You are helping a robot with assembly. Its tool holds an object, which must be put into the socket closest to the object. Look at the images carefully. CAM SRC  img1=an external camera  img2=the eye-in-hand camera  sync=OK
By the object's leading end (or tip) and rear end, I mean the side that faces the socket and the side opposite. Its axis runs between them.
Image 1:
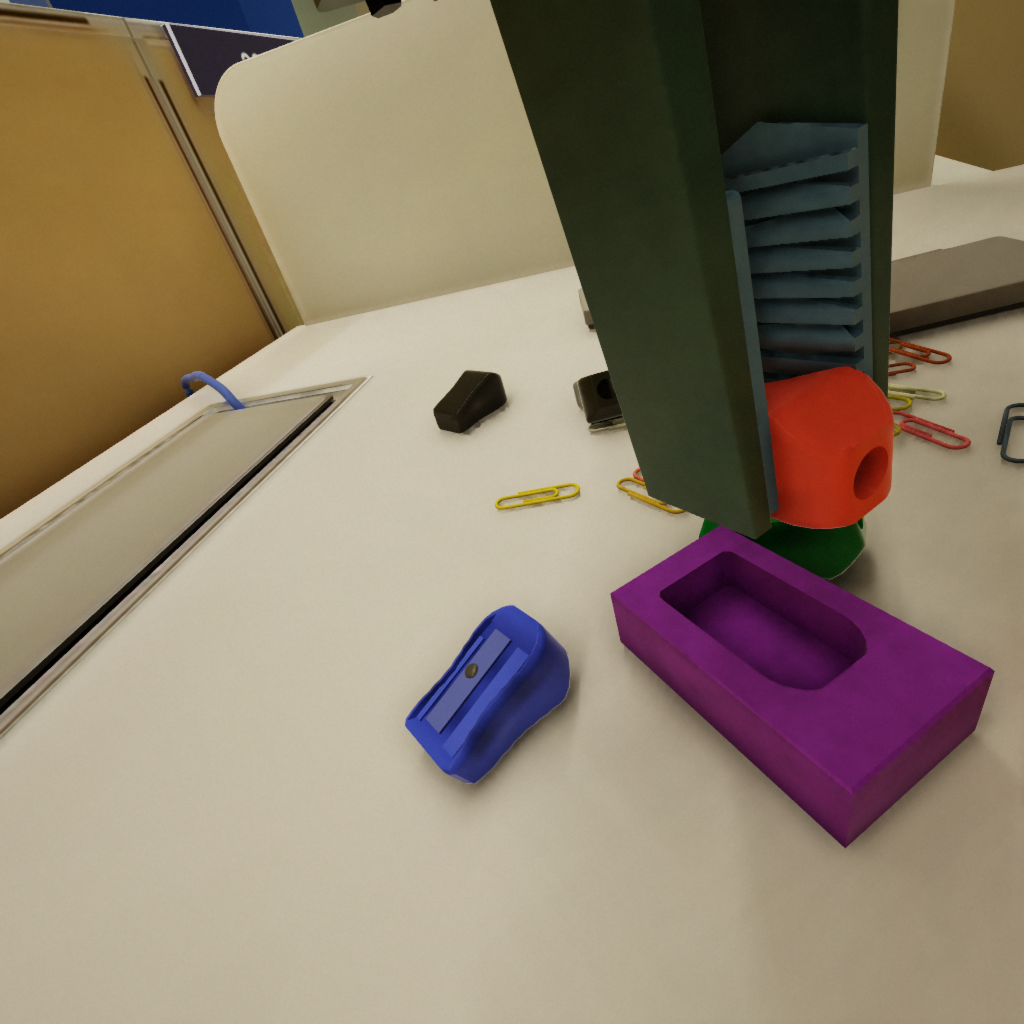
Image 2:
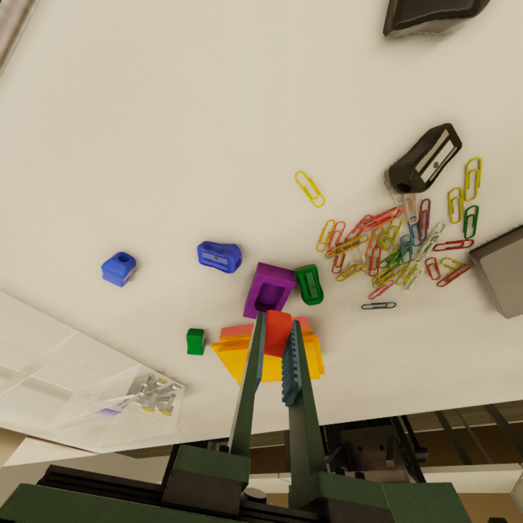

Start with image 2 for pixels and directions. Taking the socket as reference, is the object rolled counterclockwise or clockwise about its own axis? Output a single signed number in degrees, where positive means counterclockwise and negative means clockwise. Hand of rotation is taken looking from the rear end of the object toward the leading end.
3

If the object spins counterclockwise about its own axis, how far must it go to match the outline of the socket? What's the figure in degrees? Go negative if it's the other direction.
-3

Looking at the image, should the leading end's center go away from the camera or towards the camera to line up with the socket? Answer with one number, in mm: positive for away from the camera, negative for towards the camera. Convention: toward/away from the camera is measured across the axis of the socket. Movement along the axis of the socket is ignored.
-0.2

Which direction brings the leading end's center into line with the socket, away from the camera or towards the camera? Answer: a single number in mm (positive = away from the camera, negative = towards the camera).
-0.2

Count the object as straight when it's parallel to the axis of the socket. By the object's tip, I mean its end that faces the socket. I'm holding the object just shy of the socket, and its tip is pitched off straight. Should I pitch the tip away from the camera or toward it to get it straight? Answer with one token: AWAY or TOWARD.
TOWARD

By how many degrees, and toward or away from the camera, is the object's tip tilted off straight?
3 degrees, away from the camera.
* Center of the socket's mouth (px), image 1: (758, 614)
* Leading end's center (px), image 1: (770, 479)
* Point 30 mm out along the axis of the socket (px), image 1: (756, 490)
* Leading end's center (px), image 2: (274, 326)
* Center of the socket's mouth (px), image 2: (268, 299)
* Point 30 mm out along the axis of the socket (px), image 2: (267, 327)
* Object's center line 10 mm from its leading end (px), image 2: (274, 337)
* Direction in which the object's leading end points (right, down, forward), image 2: [0.07, -0.52, 0.85]
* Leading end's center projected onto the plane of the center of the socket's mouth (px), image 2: (273, 299)
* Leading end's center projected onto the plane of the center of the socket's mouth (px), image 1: (770, 599)
